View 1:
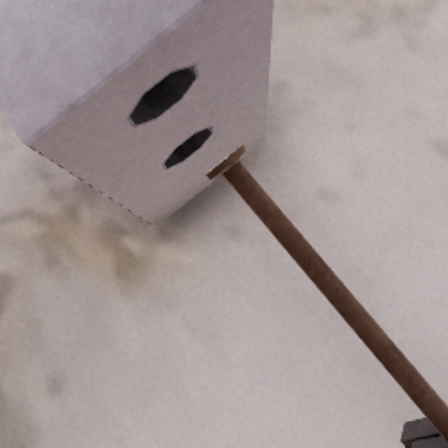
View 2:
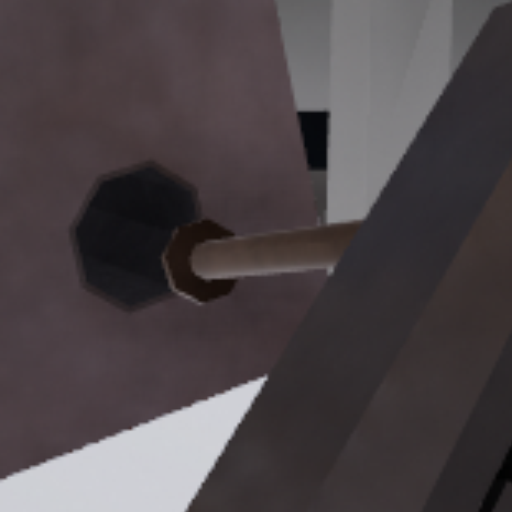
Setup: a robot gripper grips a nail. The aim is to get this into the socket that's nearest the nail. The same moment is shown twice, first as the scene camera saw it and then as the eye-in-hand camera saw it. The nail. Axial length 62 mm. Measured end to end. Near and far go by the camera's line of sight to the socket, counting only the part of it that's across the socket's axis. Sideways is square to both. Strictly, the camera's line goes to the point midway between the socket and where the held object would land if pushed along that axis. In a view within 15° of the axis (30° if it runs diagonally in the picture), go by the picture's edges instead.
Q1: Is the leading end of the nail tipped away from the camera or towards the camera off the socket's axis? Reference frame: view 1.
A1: Towards
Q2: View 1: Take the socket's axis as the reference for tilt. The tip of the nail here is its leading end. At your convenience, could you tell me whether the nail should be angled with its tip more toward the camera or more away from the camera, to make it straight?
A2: Away
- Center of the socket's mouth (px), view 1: [163, 96]
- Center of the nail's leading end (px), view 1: [223, 159]
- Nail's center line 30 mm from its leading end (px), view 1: [383, 348]
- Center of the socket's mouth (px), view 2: [139, 236]
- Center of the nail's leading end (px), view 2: [200, 261]
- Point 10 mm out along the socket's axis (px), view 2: [195, 254]
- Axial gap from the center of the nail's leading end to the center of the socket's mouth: 12.1 mm
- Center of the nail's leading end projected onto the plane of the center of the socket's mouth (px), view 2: [133, 238]
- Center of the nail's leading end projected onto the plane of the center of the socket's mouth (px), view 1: [167, 93]
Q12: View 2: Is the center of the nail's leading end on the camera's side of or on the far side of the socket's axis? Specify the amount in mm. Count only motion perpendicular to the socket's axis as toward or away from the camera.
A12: Camera's side, 0.5 mm
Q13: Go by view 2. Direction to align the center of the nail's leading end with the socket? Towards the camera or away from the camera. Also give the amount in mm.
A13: Away, 0.5 mm
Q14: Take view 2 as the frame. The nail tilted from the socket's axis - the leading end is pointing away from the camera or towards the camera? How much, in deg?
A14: Away, 8°
